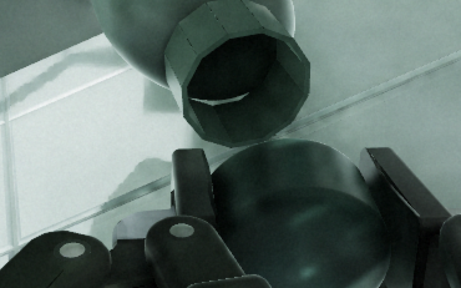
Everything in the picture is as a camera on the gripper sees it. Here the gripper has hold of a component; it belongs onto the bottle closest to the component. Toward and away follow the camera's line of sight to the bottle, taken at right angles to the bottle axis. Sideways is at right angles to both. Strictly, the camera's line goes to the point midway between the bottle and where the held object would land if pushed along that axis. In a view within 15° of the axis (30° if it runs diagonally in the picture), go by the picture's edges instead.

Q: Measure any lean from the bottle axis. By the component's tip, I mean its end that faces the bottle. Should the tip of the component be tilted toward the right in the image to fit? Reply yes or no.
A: no
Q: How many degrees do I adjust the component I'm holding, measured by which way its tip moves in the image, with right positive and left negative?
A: -8°
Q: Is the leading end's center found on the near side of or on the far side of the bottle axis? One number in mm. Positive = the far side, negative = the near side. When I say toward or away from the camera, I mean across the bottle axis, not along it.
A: 16.5
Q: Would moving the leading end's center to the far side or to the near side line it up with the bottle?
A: near side
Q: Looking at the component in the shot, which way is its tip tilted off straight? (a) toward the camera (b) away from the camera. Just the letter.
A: b
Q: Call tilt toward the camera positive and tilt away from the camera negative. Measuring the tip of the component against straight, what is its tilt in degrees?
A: -8°
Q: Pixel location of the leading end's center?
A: (281, 201)
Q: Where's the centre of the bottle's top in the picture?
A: (246, 90)
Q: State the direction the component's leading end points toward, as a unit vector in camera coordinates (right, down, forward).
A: [-0.01, -0.46, 0.89]
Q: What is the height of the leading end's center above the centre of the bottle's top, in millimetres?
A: 21.7 mm
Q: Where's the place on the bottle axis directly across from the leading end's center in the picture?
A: (278, 137)
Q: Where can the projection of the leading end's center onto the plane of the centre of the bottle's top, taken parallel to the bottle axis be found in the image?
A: (251, 150)
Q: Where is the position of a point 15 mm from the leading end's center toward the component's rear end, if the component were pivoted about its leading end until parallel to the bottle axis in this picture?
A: (307, 244)
